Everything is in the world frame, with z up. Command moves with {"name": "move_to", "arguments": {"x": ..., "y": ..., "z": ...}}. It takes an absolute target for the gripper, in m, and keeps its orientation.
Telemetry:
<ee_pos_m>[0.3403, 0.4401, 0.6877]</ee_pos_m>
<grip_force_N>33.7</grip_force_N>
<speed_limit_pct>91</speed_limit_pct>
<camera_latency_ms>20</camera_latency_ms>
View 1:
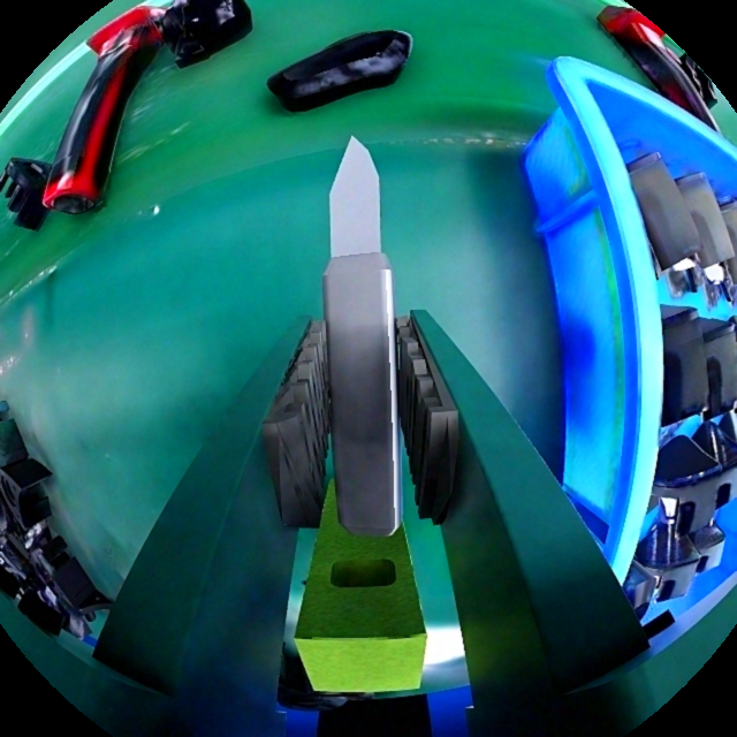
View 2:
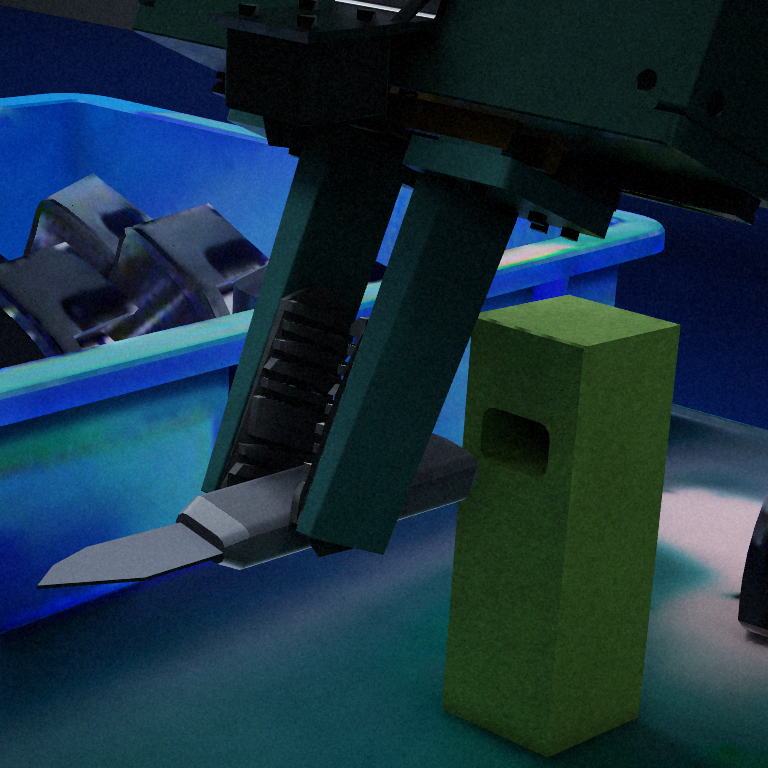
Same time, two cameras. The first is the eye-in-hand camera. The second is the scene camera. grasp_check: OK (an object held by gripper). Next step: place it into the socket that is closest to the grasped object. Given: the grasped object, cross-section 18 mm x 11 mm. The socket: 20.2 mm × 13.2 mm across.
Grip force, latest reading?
33.7 N
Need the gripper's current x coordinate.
0.3403
